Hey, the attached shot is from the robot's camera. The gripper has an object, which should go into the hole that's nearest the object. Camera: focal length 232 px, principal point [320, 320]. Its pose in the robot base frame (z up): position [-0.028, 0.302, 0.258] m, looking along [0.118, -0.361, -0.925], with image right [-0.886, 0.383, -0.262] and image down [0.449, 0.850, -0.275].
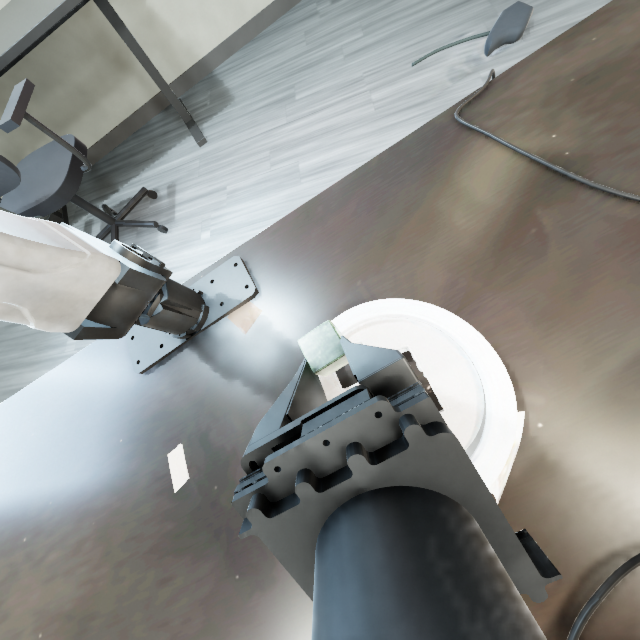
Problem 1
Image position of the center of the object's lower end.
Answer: [332, 352]
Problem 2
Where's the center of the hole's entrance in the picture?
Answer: [352, 364]
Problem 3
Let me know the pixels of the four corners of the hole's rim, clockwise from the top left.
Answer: [328, 356], [361, 341], [377, 373], [342, 389]
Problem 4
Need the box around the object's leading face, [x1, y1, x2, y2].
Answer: [310, 328, 357, 377]
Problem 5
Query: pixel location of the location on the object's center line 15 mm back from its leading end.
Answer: [327, 349]
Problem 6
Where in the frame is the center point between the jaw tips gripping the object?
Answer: [328, 353]
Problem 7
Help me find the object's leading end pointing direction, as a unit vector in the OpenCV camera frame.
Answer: [0.32, 0.29, 0.90]
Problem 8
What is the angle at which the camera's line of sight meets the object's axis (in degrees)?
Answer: 18.5
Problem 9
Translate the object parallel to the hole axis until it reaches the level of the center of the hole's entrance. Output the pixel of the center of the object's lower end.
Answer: [341, 358]
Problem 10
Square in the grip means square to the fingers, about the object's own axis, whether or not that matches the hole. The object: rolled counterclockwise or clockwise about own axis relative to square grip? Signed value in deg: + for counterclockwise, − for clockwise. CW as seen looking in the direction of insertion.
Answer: 1.9
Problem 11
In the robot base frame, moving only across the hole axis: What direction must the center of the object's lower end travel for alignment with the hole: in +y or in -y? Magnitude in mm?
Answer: 10.0 mm +y
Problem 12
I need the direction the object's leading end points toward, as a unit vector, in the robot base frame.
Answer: [-0.05, 0.05, -1.00]
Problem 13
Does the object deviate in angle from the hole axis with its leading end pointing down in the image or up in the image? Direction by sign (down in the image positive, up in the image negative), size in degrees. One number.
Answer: 1.5
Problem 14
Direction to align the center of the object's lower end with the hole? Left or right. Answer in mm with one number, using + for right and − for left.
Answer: 10.4
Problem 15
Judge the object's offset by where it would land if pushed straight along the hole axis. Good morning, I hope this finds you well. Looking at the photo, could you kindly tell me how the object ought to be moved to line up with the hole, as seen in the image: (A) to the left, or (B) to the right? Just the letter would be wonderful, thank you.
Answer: B
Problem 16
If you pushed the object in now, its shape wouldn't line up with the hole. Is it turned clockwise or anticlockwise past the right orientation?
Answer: It's turned anticlockwise past it.
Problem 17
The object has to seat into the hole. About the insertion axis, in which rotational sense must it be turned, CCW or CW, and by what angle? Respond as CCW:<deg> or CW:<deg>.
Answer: CW:6.3
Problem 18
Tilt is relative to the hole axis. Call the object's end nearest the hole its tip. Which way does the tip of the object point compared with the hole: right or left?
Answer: Right
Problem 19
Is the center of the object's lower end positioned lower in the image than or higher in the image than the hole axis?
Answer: Higher
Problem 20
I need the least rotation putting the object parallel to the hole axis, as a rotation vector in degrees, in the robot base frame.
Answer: [-3, -3, 0]
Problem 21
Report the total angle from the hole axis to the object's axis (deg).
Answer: 3.9
